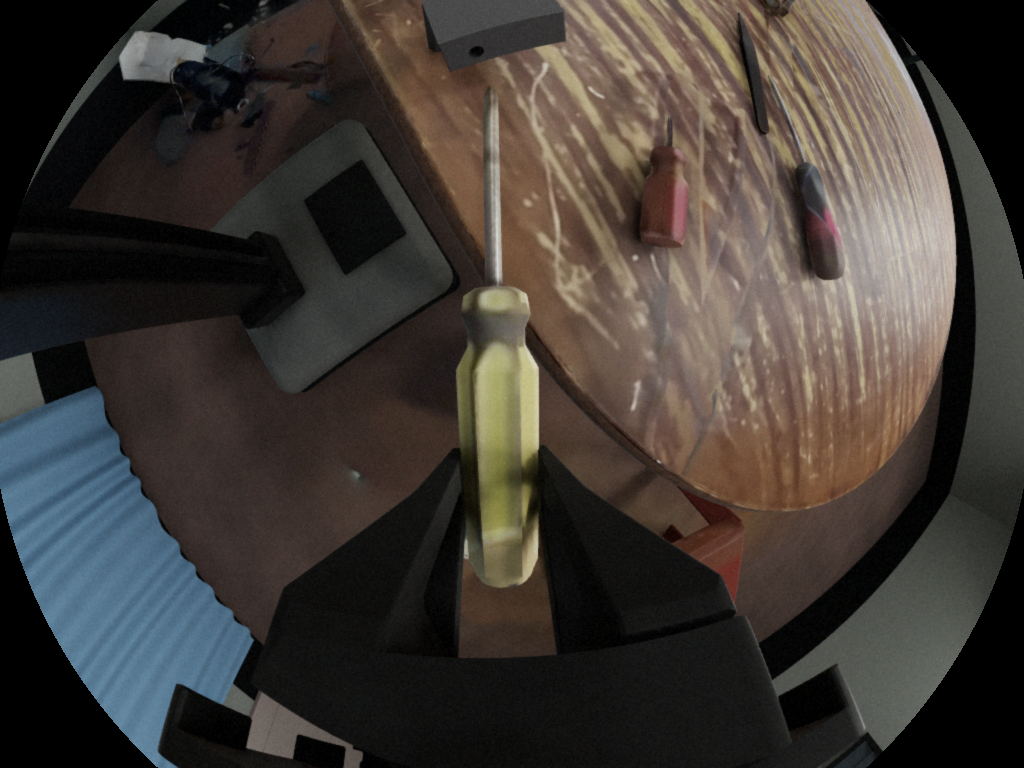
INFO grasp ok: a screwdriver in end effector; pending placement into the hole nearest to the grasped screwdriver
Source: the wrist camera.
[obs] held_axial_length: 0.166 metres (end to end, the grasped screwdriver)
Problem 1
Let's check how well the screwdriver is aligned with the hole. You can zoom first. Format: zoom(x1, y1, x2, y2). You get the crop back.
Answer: zoom(410, 10, 580, 180)
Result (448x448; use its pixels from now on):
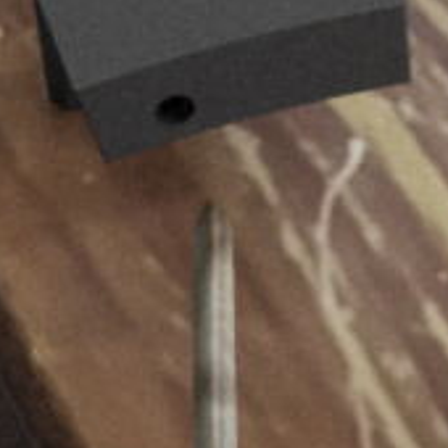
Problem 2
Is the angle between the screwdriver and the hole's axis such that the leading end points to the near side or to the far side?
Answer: Near side
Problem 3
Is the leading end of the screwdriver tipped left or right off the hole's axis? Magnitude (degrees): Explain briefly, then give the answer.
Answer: Leading end at [211, 201]
30 mm back along its center line: [213, 400]
If it were straight, that would be at [282, 363]
The difference has a component of 79.6 px left
At about 8.99 px/mm, that's 79.6 / 8.99 = 8.9 mm
Its back end leans asin(8.9 / 30) = 17° that way, so its leading end points right
Answer: Right, 17°
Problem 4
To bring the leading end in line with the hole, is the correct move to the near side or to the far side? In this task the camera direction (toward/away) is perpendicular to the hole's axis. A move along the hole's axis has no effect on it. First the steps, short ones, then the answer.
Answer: Leading end at [211, 201], hole at [175, 110]
Gap along the axis ≈ 25.8 mm
Pushed straight in, it lands at [164, 101]
Its miss has a component of 11.8 px to the near side
Scale that way ≈ 5.18 px/mm
Offset = 11.8 / 5.18 = 2.3 mm
Answer: Far side
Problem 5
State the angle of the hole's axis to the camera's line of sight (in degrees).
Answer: 36°
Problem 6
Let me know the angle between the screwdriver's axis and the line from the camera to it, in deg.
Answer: 52°
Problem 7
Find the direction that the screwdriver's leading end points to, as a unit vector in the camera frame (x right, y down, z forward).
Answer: [-0.02, -0.99, -0.17]
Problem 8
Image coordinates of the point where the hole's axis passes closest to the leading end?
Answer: [222, 210]
